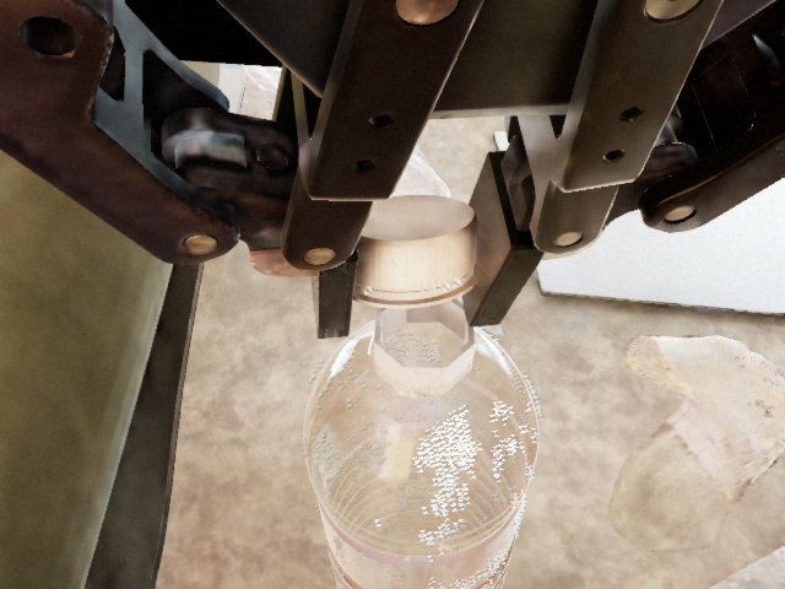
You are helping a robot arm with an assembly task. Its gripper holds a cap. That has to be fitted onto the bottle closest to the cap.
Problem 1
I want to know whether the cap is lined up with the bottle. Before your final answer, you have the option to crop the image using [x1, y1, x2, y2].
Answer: [290, 170, 570, 450]
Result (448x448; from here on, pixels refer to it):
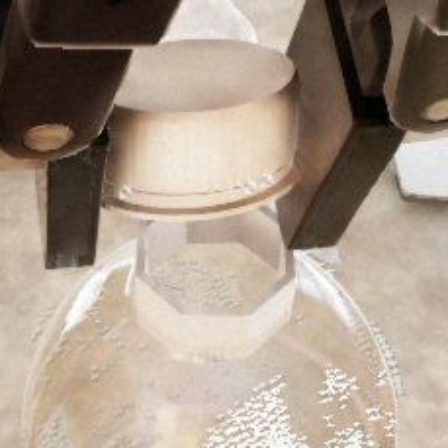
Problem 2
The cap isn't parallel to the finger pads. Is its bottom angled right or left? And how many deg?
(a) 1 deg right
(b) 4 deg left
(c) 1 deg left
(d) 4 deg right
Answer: d
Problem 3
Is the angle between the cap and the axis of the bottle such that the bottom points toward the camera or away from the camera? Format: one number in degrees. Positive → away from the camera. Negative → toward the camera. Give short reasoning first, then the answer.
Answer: If it were straight, the cap would be seen about 41° from end-on
It's seen about 65° from end-on
Its tail end leans 65 - 41 = 24° away from the camera, so its bottom points toward the camera
Answer: -24
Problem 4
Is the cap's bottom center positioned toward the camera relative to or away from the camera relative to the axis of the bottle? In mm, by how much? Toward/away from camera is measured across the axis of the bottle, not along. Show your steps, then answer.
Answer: Bottom at [191, 171], bottle at [215, 249]
Gap along the axis ≈ 18.7 mm
Pushed straight on, it lands at [189, 255]
Its miss has a component of 6.6 px toward the camera
Scale that way ≈ 5.45 px/mm
Offset = 6.6 / 5.45 = 1.2 mm
Answer: toward, 1.2 mm
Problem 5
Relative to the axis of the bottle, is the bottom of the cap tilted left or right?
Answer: right
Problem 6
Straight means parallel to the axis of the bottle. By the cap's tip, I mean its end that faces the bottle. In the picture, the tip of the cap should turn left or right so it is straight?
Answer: left
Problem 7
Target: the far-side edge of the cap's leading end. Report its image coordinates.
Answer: [197, 125]
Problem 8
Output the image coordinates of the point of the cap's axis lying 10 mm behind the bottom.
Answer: [187, 101]
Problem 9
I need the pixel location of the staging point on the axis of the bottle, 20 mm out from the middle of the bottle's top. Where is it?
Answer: [219, 158]
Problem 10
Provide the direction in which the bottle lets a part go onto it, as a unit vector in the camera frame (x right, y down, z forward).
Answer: [0.01, 0.64, 0.77]
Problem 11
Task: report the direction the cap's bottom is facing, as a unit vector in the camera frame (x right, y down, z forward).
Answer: [0.06, 0.89, 0.45]
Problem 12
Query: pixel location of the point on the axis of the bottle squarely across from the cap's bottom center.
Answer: [219, 165]
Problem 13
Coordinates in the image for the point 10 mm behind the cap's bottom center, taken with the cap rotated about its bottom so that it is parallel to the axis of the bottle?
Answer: [192, 119]
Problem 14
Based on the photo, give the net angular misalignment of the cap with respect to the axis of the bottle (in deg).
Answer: 24 deg
